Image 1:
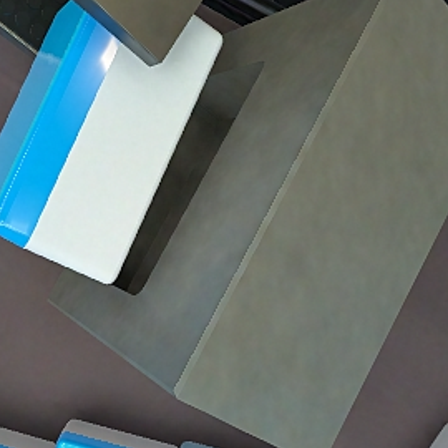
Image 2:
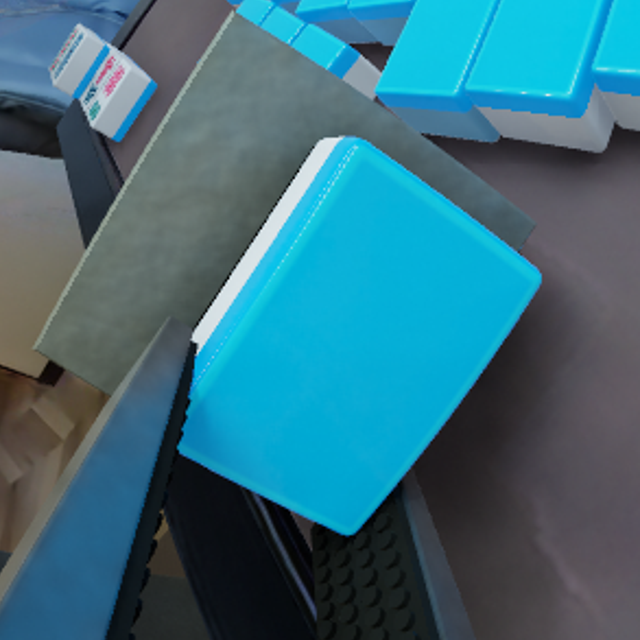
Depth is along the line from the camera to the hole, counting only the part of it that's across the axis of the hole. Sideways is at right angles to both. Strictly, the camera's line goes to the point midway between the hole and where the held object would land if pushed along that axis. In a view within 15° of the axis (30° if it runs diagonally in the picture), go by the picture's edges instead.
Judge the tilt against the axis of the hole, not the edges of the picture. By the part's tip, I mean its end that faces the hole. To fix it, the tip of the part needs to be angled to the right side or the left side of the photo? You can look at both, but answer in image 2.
It needs to be angled to the right side.
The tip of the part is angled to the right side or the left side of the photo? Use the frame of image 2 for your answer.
It is angled to the left side.
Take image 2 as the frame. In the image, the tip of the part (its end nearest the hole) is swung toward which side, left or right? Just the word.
left
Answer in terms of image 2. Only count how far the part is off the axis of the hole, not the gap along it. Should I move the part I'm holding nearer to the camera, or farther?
I should move it farther.
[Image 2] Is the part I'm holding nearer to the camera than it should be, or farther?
It's nearer than it should be.
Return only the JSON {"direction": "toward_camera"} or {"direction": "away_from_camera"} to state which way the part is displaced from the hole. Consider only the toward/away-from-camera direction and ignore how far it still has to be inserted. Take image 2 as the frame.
{"direction": "toward_camera"}
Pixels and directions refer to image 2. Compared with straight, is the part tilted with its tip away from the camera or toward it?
It's tilted with its tip away from the camera.
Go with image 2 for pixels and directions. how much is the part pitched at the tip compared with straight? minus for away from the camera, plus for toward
-2°
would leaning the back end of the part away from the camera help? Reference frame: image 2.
yes
